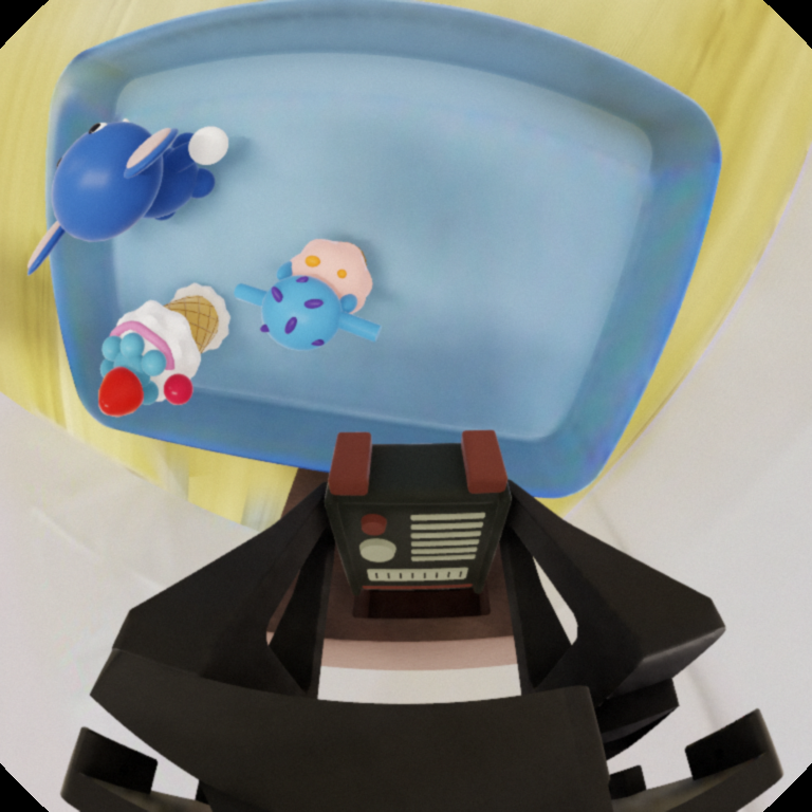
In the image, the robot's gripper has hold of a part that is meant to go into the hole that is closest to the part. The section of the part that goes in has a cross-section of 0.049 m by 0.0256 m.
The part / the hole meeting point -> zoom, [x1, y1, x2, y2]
[280, 460, 560, 740]
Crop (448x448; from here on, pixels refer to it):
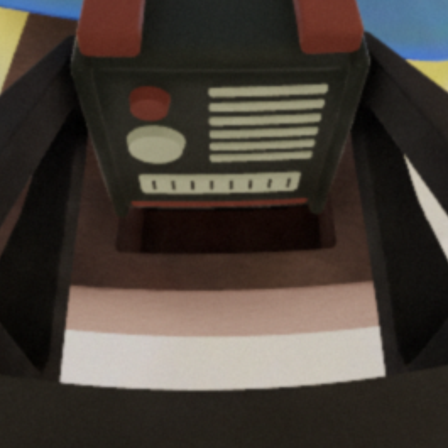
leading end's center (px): (218, 175)
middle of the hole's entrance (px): (225, 202)
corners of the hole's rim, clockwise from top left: (127, 157), (325, 151), (337, 247), (114, 252)
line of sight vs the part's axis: 28°
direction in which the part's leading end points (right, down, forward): [0.02, 0.80, 0.59]
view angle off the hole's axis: 30°
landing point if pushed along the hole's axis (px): (219, 183)

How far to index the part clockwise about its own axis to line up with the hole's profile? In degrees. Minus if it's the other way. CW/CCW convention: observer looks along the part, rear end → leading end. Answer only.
+1

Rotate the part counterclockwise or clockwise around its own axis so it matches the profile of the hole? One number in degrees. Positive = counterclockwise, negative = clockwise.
-1

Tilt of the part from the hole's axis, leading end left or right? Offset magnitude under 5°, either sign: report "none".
none

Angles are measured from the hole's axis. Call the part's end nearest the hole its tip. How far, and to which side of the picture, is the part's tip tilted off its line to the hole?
3° to the left

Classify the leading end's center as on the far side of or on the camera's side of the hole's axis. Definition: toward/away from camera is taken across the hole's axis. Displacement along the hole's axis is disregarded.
far side

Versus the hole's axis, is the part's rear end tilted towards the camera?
yes

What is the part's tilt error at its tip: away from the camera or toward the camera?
The tip is off by 4° away from the camera.
